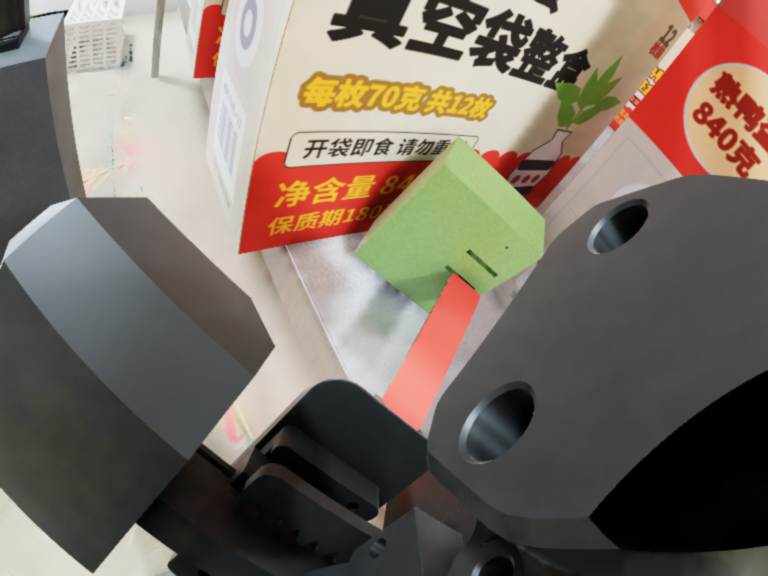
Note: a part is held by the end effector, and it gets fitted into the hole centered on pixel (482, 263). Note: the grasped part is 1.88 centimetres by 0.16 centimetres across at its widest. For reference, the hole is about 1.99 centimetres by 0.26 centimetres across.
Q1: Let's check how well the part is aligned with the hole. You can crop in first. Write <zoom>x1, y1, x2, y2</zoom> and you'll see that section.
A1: <zoom>370, 210, 550, 390</zoom>
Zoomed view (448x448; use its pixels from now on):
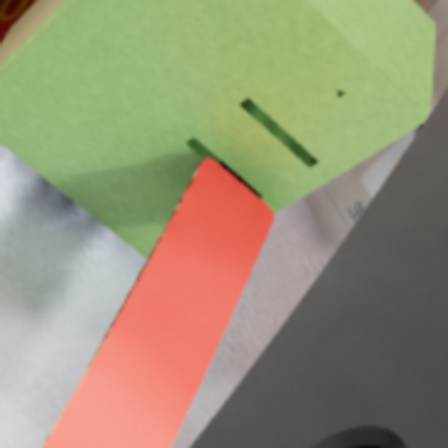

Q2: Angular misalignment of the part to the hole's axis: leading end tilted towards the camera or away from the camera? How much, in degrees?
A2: Away, 0.6°

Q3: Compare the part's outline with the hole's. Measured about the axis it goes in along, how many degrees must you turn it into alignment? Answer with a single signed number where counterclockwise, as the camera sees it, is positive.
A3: -5.5 degrees

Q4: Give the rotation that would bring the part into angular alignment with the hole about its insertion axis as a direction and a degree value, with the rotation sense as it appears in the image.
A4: clockwise 5.5 deg

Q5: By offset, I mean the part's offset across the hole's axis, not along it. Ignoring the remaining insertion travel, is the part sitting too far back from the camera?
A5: Yes.

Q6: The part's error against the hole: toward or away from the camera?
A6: Away

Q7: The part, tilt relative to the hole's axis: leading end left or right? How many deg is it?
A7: Right, 6.4°

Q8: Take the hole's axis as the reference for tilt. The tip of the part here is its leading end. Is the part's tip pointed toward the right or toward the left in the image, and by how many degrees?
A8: Toward the right, 6.4°

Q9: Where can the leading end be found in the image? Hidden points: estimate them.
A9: (240,185)

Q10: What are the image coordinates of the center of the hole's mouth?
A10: (279,133)

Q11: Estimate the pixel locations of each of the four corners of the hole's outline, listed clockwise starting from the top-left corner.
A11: (238,104), (248,97), (319,161), (309,167)

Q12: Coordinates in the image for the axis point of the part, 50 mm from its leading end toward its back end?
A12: (146,373)

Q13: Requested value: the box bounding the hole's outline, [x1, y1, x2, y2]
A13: [238, 97, 319, 167]

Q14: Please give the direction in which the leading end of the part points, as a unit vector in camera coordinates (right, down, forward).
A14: [0.45, -0.63, 0.63]

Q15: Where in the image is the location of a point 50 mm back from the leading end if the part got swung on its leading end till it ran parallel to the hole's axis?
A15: (177,386)

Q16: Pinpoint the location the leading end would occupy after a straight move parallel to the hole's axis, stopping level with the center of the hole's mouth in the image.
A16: (244,173)

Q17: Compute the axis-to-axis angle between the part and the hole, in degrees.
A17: 6.5°
